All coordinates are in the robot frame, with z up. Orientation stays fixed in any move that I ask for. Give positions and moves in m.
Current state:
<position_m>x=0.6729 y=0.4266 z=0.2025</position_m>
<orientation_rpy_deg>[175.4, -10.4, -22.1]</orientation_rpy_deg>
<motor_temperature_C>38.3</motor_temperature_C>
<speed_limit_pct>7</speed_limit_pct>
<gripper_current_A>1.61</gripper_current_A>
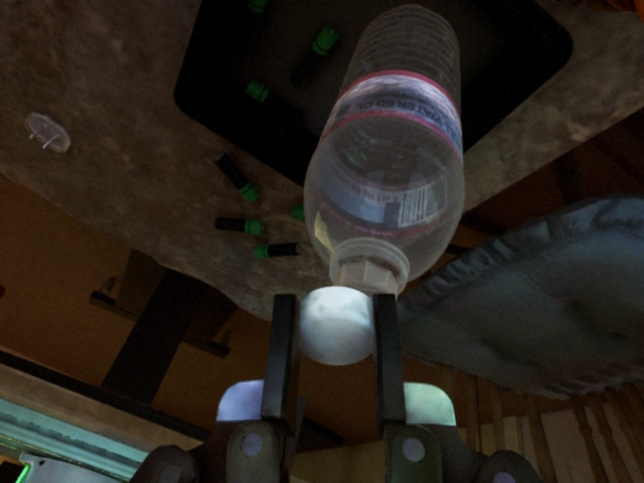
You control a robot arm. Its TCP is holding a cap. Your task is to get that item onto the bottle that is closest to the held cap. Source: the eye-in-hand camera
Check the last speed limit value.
7%
